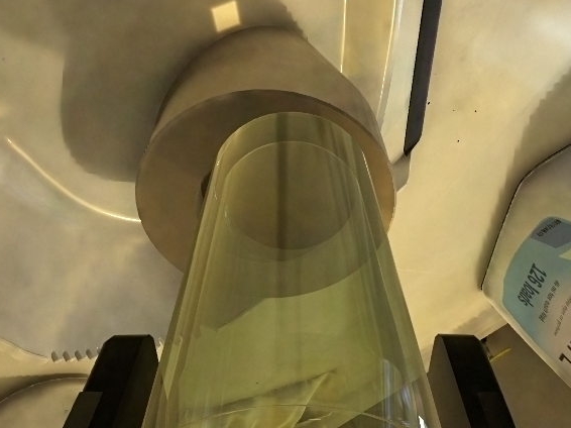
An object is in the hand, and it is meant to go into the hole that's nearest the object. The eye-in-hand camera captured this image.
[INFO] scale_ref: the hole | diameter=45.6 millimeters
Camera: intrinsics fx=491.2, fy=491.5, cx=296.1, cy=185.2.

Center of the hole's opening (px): [266, 210]
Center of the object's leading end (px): [290, 181]
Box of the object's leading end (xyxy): [213, 109, 367, 242]
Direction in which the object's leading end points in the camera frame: [-0.01, -0.52, 0.85]
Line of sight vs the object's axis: 30.9°
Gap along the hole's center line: 9 mm
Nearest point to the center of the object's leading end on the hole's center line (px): [265, 228]
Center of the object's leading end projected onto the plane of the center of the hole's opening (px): [290, 164]

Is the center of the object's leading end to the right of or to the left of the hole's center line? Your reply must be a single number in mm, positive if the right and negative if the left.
7

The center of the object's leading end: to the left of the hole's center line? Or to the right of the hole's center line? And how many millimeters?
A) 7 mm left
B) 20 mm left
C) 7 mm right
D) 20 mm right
C

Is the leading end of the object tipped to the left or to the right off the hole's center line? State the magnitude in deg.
Right, 0.3°

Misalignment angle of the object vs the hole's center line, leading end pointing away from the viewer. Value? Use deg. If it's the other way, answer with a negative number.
3.7

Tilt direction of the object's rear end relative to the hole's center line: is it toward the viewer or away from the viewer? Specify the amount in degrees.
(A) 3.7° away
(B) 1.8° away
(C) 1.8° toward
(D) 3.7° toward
D

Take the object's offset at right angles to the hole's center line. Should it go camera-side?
No.

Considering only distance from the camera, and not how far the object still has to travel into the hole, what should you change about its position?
Move it farther from the camera
